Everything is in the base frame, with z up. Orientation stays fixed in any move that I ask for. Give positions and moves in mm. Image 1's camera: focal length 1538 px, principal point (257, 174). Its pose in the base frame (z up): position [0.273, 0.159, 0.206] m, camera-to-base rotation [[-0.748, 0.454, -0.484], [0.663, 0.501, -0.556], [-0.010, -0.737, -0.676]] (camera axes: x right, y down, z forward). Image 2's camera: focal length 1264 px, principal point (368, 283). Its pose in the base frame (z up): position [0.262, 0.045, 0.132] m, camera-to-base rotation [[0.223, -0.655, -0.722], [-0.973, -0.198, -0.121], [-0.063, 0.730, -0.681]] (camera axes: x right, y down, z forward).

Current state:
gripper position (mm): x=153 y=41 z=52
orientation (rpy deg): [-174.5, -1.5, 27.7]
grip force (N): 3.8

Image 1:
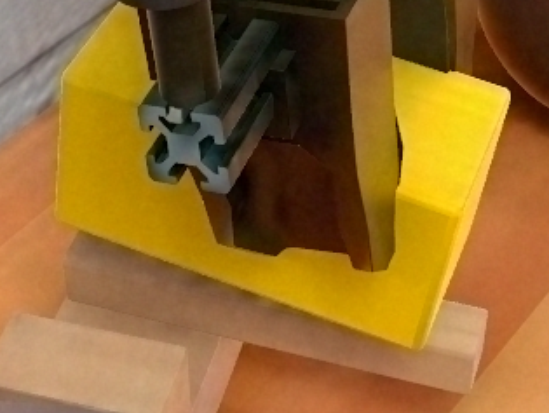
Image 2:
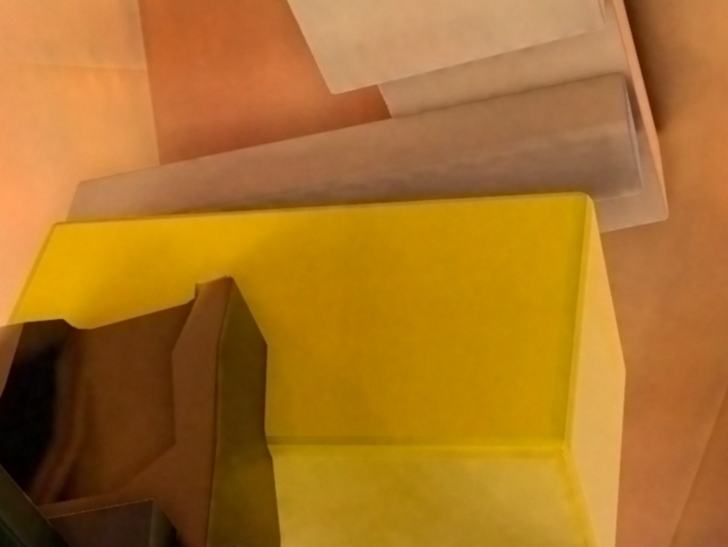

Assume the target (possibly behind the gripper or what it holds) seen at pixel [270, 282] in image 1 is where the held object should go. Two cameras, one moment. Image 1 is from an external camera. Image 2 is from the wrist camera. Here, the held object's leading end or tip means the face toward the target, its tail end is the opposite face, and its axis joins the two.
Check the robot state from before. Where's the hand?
x=153 y=41 z=52
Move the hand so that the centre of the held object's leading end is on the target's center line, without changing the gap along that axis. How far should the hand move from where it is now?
x=0 y=1 z=0
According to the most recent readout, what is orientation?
[-174.5, -1.5, 27.7]
